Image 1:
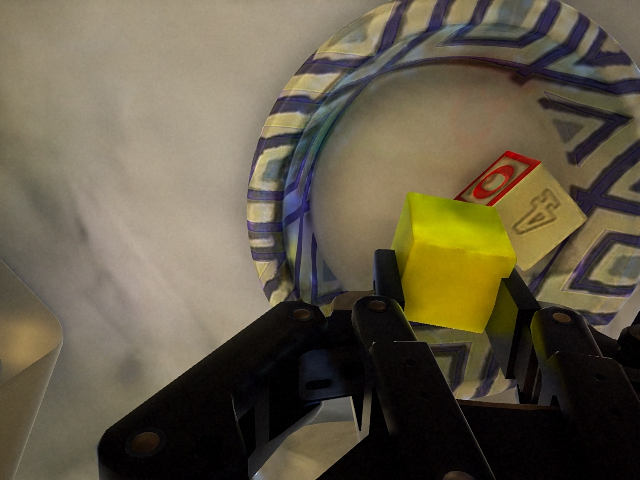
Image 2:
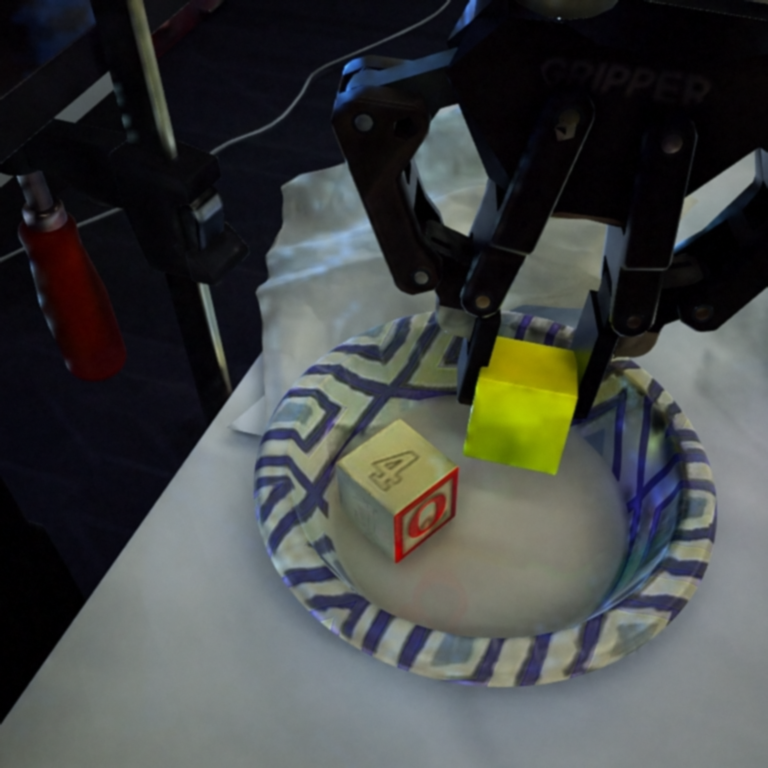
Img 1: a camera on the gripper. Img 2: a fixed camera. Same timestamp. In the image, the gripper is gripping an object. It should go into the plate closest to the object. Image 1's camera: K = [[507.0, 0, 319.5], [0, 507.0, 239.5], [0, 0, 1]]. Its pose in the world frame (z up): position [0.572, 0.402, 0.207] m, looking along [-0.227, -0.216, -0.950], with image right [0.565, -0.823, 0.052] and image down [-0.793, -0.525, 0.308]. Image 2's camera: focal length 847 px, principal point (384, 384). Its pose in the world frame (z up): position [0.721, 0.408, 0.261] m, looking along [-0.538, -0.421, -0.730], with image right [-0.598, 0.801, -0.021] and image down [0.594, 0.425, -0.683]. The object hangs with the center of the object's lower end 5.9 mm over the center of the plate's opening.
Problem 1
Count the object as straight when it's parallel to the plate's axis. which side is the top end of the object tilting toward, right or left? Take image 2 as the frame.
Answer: right
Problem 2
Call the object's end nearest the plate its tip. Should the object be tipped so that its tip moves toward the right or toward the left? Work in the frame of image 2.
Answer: Its tip should move toward the right.
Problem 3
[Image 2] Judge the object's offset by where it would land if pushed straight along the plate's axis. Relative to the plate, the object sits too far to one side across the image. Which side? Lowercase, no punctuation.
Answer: right
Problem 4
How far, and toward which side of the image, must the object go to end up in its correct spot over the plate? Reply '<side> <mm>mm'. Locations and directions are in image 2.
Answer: left 9.2mm
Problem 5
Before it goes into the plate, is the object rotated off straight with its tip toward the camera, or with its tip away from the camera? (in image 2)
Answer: It's rotated with its tip toward the camera.
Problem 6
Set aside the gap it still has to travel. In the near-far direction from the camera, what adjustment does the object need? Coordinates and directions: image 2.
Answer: Move it nearer the camera.
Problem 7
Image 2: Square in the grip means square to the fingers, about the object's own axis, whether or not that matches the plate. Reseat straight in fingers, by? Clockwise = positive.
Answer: -8.5°
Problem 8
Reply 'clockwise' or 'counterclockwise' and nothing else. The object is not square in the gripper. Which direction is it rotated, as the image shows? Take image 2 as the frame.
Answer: clockwise
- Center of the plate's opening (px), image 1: (462, 221)
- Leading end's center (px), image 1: (438, 235)
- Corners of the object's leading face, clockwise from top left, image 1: (407, 190), (496, 206), (467, 276), (386, 262)
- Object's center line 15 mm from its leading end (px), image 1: (444, 261)
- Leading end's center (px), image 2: (511, 440)
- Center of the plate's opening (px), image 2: (481, 458)
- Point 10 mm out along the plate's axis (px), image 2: (483, 439)
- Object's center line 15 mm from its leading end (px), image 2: (520, 402)
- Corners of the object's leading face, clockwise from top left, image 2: (471, 408), (557, 425), (556, 476), (462, 456)
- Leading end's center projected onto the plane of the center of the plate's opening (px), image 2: (510, 451)
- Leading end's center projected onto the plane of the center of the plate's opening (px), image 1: (434, 230)
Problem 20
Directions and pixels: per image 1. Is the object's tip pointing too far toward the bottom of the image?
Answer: No
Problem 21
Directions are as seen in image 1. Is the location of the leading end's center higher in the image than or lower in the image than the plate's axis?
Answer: Lower
